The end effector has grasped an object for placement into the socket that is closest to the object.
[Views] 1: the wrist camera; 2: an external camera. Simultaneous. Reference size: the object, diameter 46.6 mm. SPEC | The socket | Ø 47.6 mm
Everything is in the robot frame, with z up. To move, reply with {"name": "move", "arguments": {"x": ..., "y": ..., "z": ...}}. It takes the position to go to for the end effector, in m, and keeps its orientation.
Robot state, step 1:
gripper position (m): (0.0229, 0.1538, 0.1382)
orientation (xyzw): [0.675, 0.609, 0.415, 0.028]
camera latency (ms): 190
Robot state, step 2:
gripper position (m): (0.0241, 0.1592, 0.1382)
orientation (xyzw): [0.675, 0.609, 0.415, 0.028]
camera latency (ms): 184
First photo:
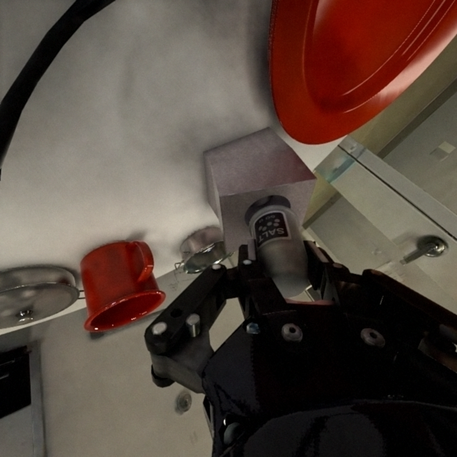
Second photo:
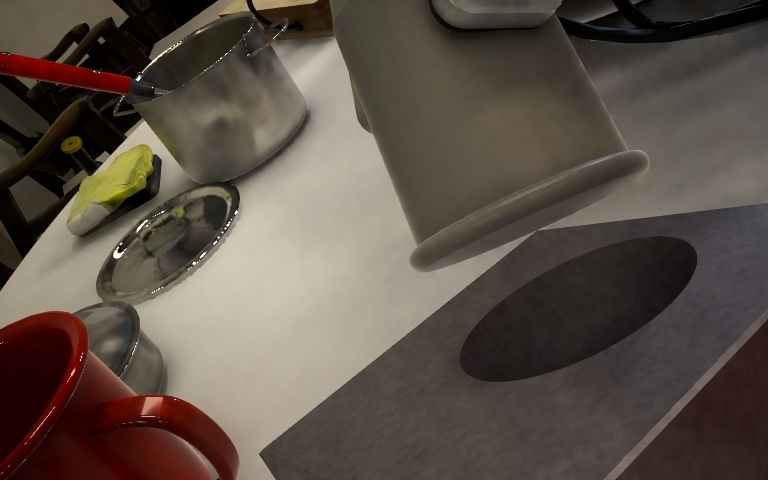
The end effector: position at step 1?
(0.0229, 0.1538, 0.1382)
